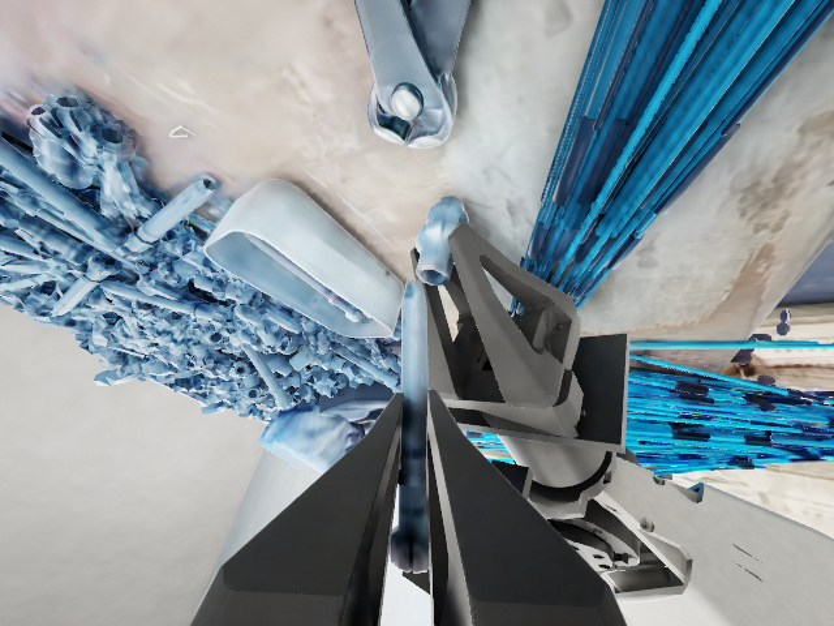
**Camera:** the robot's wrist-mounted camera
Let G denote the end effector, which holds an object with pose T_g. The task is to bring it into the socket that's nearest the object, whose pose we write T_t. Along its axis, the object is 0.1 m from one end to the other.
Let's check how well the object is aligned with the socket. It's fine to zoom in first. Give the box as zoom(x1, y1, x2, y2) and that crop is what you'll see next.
zoom(340, 240, 480, 380)
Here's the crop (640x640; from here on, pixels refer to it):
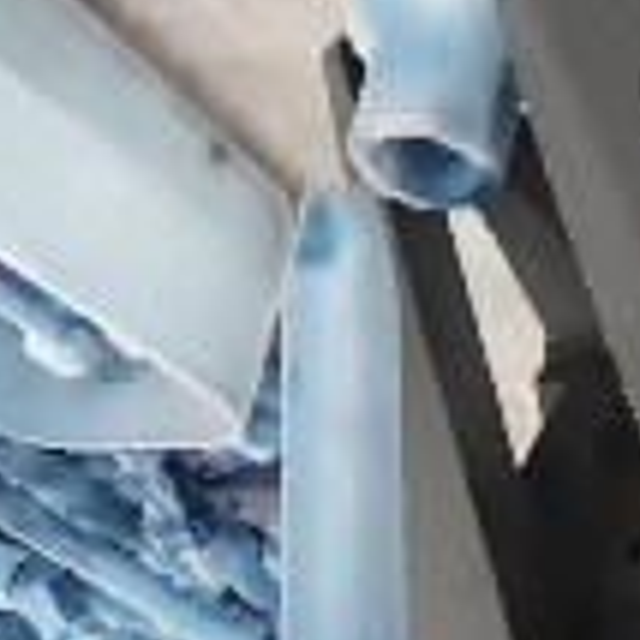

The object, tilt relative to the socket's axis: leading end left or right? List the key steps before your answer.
Leading end at (339, 196)
30 mm back along its center line: (342, 516)
If it were straight, that would be at (255, 492)
The difference has a component of 89.5 px right
At about 11.65 px/mm, that's 89.5 / 11.65 = 7.7 mm
Its tail end leans asin(7.7 / 30) = 15° that way, so its leading end points left
Answer: Left

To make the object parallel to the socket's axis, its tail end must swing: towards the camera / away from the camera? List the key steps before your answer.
If it were straight, the object would be seen about 59° from end-on
It's seen about 68° from end-on
Its tail end leans 68 - 59 = 9° away from the camera, so its leading end points towards the camera
Answer: Towards
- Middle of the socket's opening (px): (423, 168)
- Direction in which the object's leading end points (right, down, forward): [-0.01, -0.96, 0.27]
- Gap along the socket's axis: 5.0 mm
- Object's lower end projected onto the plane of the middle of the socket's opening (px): (351, 152)
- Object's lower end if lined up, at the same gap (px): (412, 212)
